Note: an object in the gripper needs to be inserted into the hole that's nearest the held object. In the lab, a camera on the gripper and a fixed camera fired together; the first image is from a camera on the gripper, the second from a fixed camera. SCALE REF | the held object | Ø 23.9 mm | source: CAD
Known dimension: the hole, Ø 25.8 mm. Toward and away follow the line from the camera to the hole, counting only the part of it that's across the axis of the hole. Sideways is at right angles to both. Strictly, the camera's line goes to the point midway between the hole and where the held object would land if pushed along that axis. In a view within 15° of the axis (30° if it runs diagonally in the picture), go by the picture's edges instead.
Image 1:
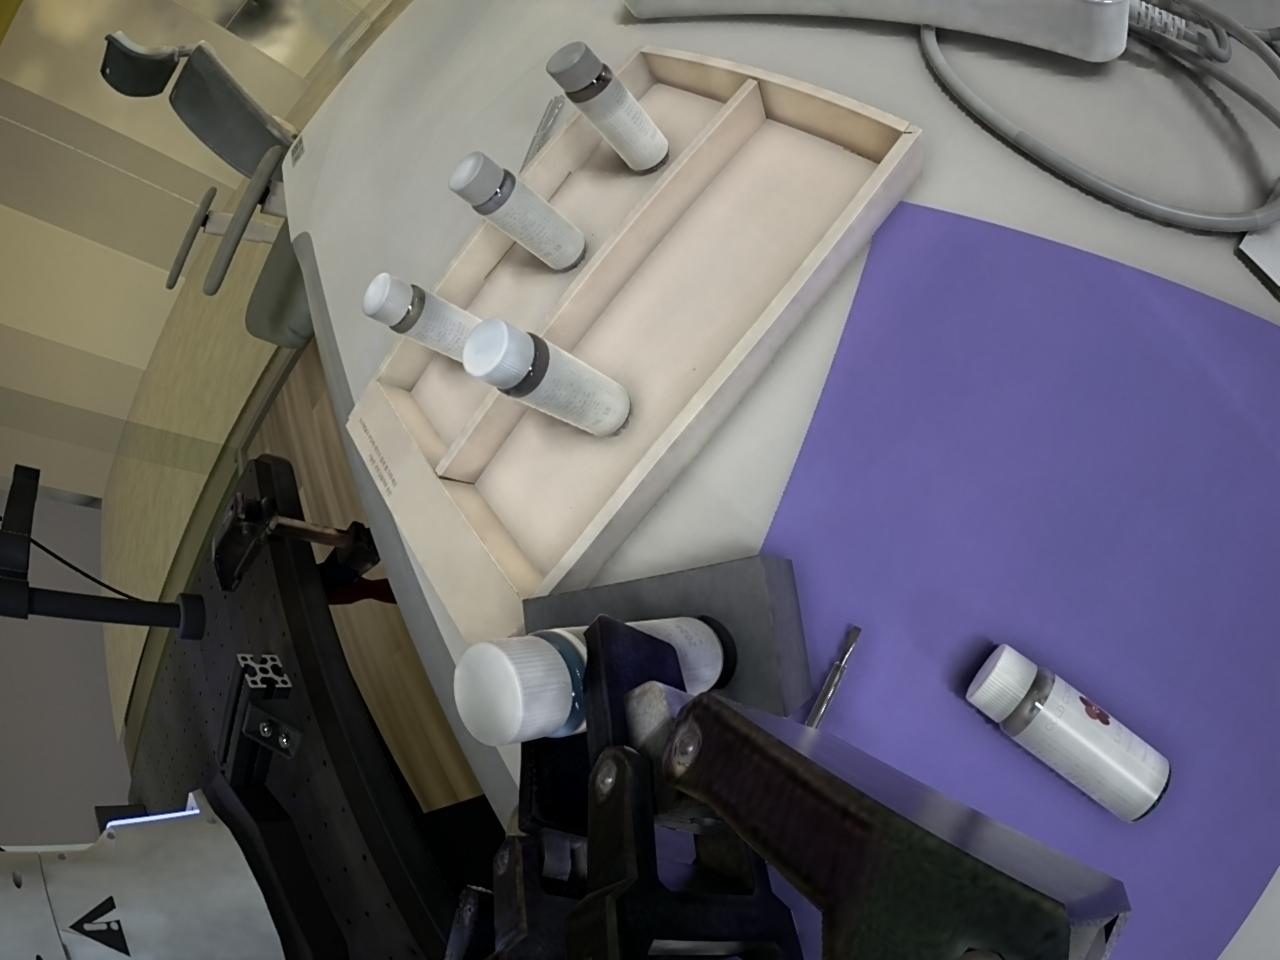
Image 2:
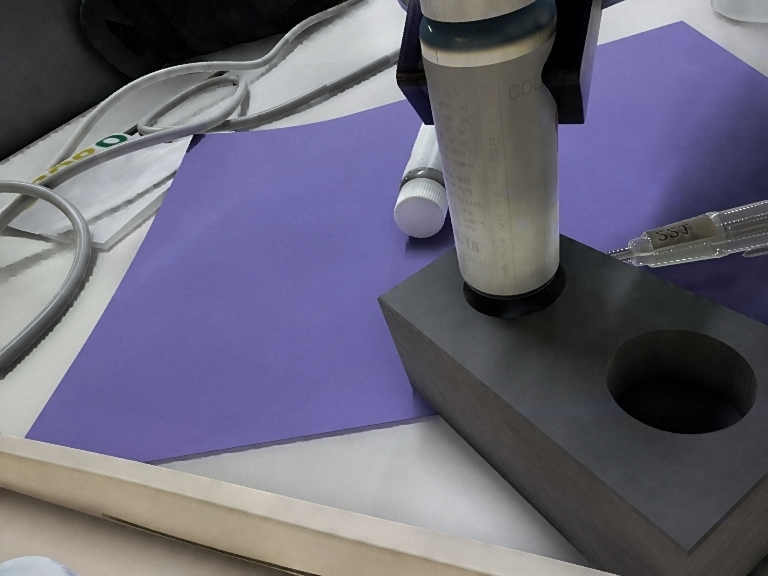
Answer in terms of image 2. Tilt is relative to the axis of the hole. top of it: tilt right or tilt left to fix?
left
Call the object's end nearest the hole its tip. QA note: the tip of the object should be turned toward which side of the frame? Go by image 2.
Right
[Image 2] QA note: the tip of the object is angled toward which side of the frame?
Left
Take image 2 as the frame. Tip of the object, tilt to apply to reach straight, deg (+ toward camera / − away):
5°
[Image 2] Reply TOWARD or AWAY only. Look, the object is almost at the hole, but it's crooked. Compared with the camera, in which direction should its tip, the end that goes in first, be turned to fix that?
TOWARD
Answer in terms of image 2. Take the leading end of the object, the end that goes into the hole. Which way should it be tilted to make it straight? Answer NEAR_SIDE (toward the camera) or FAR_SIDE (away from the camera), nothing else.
NEAR_SIDE
